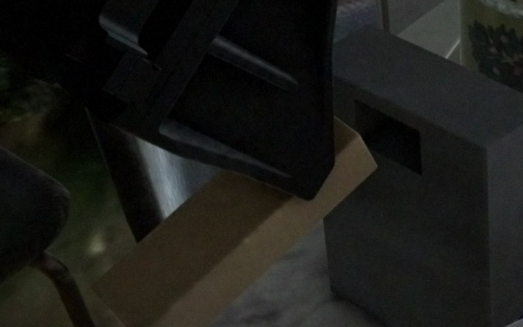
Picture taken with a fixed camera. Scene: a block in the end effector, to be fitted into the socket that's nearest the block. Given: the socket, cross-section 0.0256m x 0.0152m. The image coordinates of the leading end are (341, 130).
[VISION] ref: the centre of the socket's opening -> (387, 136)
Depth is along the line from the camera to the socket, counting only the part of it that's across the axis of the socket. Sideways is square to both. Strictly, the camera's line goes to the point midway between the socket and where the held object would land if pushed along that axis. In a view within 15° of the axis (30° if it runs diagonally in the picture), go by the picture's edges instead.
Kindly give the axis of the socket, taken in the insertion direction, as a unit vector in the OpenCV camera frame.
[0.70, -0.43, 0.56]
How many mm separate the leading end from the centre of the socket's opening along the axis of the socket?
20.4 mm
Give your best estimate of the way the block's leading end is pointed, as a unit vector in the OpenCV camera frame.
[0.72, -0.65, 0.24]
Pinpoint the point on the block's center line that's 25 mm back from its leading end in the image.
(271, 193)
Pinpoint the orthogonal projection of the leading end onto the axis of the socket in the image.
(335, 170)
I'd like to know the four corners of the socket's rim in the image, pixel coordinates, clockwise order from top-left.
(353, 98), (419, 131), (422, 176), (357, 141)
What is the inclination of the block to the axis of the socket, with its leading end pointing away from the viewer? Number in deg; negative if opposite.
-21
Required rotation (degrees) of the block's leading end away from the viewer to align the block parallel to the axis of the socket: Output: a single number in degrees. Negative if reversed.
21
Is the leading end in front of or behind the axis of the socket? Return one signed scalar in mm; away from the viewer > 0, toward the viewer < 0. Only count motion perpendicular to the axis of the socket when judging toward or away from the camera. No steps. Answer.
-13.3
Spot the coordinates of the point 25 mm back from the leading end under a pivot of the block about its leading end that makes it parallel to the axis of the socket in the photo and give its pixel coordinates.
(271, 173)
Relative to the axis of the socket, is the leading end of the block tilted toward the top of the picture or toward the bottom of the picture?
Up
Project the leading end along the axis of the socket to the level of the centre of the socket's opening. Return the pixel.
(394, 96)
